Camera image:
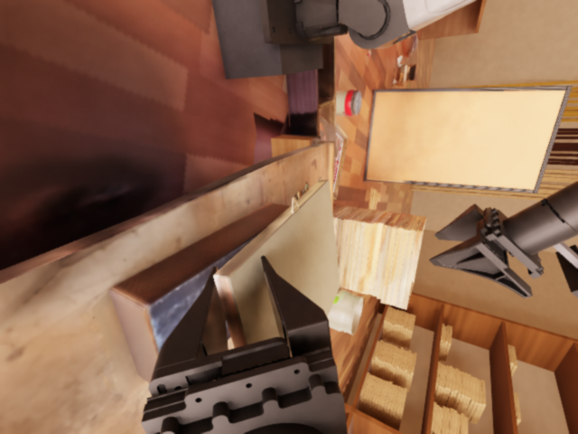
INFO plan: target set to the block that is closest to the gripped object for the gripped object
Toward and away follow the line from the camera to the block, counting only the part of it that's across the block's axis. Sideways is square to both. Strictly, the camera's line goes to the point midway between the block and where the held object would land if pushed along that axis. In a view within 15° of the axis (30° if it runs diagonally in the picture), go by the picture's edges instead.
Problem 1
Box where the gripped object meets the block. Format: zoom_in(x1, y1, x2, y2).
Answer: zoom_in(50, 84, 400, 434)
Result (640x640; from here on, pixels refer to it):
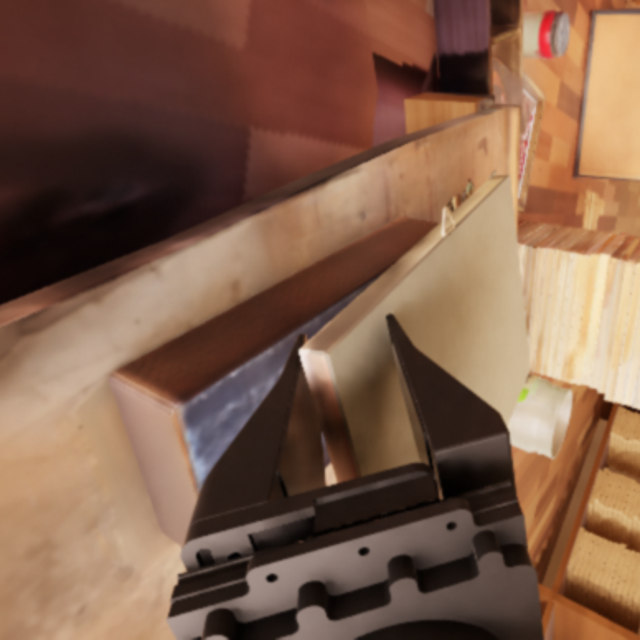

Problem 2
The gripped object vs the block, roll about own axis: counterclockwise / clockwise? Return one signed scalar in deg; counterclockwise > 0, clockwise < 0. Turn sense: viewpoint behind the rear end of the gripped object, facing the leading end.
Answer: +1

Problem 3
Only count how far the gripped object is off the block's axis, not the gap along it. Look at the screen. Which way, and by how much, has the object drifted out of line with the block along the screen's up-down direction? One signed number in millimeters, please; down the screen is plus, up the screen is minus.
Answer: -15 mm

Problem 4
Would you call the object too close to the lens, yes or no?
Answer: No

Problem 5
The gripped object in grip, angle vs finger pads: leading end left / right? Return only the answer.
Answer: Left

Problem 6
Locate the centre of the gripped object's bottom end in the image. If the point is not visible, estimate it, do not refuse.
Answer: (450, 361)

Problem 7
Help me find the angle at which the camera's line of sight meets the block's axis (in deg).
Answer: 58°

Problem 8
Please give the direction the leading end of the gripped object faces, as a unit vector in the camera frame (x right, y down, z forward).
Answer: [-0.91, -0.01, 0.43]

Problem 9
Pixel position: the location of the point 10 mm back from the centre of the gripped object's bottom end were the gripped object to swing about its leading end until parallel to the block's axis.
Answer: (466, 366)

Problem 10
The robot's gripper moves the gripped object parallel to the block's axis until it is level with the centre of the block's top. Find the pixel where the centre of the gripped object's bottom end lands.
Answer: (376, 337)
